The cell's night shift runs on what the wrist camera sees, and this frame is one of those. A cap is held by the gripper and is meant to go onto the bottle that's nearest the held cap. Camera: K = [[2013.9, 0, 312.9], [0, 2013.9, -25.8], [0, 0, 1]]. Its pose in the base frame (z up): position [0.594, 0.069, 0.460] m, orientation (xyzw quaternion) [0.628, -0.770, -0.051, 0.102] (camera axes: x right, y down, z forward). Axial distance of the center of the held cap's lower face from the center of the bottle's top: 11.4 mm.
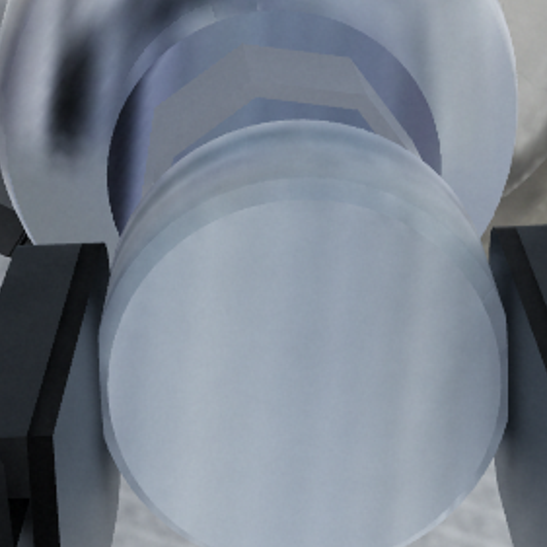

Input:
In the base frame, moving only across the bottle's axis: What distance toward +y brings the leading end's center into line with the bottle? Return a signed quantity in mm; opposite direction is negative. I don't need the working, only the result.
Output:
-0.5
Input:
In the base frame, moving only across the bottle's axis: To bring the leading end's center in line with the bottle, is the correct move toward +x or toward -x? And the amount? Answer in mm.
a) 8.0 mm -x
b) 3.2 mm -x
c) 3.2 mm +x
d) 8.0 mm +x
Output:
c
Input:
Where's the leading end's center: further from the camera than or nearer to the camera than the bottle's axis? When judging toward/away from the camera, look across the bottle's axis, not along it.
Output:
Further
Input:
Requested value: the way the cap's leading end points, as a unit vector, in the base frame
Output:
[-0.01, -0.06, -1.00]
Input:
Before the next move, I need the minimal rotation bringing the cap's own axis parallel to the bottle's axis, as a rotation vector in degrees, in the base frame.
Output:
[4, -1, 0]
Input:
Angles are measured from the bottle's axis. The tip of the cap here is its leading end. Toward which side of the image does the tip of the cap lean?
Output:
Right
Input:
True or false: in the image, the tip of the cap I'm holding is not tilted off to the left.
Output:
True
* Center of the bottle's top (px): x=286, y=220
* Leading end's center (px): x=299, y=304
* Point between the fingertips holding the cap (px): x=304, y=383
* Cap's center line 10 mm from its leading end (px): x=302, y=352
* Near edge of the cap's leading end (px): x=257, y=124
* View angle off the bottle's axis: 19 deg
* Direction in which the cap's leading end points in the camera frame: [-0.03, -0.21, 0.98]
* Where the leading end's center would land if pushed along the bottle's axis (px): x=288, y=256
